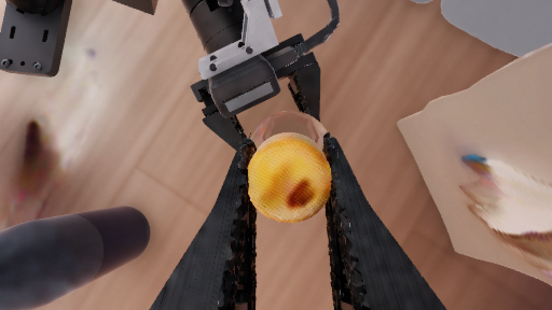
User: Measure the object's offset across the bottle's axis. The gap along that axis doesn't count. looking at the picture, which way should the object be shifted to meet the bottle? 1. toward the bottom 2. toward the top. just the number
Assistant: 2
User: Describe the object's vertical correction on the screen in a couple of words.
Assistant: Move it up
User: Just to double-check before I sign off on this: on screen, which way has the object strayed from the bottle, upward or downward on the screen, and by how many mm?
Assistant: Downward, 15 mm
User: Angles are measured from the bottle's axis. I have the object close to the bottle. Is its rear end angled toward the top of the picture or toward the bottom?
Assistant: Bottom
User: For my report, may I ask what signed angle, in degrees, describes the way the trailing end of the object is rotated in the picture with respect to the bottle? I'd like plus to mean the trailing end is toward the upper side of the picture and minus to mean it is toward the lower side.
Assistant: -17.6°
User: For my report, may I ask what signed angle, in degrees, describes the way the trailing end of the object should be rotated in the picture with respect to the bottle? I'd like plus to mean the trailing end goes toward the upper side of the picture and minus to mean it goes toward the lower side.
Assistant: +17.6°
